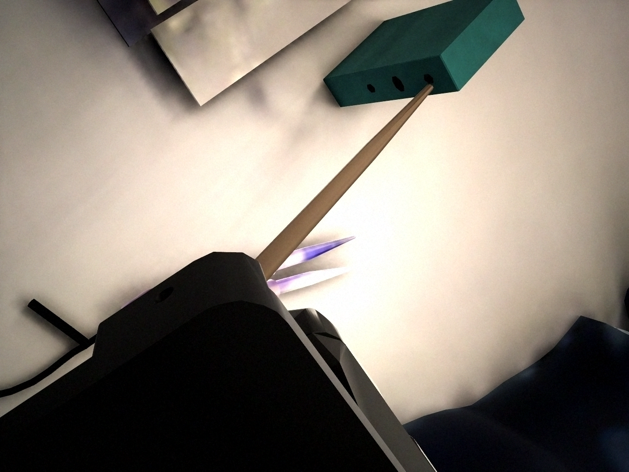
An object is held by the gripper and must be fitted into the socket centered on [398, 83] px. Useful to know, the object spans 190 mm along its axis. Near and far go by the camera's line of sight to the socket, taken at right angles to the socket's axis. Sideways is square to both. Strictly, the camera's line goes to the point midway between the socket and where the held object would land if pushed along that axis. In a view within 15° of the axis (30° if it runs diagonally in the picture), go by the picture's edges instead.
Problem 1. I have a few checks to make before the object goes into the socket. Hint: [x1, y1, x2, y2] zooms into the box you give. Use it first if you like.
[370, 0, 530, 160]
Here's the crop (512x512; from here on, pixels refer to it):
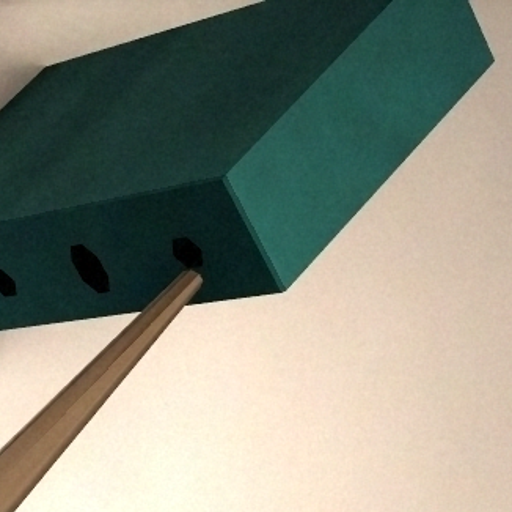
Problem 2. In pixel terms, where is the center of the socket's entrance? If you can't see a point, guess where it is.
[90, 268]
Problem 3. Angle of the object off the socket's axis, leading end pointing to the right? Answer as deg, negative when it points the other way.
0
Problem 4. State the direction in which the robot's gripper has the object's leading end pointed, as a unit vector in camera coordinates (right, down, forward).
[0.62, -0.69, 0.37]
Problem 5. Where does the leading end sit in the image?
[191, 279]
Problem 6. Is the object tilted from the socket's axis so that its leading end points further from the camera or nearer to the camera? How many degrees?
further, 1 deg
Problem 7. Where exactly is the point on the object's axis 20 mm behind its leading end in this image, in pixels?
[84, 395]
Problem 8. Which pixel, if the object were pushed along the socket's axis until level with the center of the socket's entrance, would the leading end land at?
[236, 231]
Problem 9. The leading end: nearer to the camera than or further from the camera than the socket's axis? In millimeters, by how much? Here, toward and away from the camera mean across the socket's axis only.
nearer, 23 mm
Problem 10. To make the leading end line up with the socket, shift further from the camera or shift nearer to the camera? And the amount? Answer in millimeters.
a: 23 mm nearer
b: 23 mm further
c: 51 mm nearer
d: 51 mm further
b
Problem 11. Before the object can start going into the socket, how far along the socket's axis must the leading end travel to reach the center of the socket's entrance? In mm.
9 mm
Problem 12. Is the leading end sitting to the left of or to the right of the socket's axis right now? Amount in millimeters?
right, 9 mm
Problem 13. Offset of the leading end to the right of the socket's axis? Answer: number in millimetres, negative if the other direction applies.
9
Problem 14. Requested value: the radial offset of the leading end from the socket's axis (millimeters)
25 mm
